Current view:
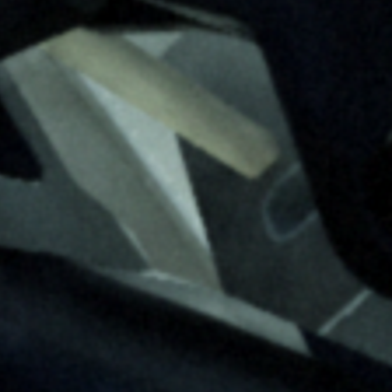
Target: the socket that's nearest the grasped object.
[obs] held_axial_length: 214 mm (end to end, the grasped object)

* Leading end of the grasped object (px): (260, 156)
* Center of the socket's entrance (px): (295, 199)
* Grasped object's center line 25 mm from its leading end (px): (113, 58)
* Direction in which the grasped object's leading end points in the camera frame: [0.66, 0.54, 0.52]
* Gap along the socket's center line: 3.7 mm
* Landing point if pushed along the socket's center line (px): (281, 168)
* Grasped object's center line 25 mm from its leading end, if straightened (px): (104, 67)
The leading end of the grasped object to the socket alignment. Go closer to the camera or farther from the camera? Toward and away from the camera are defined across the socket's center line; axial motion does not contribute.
Closer
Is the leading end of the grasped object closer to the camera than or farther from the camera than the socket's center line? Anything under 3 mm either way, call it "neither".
Farther
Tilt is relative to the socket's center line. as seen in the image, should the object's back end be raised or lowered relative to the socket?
it should be lowered.
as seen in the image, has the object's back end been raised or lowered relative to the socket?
it's been raised.
